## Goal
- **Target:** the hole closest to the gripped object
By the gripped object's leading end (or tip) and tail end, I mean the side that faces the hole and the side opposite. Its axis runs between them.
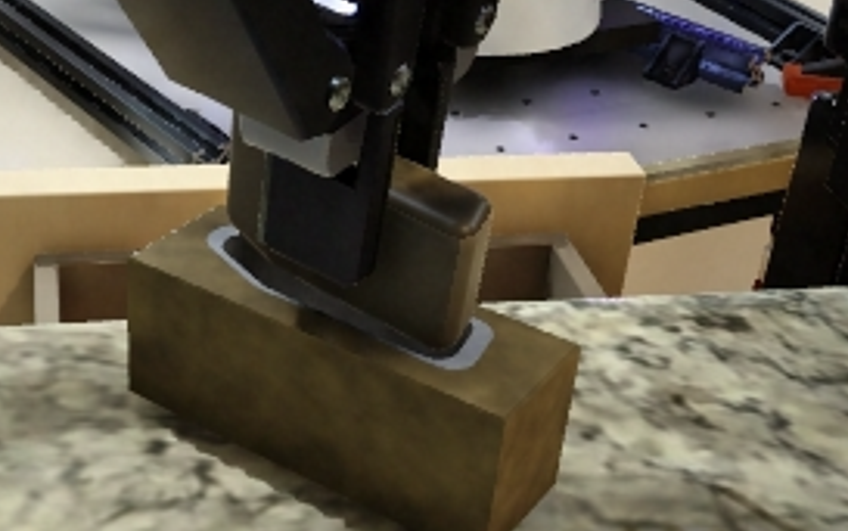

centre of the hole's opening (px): [336, 292]
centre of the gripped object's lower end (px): [337, 279]
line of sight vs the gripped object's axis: 52°
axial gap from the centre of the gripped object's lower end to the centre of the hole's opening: 3.0 mm
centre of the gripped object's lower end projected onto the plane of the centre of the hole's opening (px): [336, 293]
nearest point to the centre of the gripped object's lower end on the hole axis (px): [337, 278]
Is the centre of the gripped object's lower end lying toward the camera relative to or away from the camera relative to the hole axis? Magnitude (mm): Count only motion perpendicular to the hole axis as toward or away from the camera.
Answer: toward, 0.4 mm
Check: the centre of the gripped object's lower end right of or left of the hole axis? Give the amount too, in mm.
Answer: right, 0.1 mm
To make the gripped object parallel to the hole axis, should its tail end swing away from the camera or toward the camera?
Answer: away
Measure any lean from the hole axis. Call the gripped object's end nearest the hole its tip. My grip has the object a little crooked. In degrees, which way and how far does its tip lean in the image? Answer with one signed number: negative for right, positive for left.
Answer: 3°
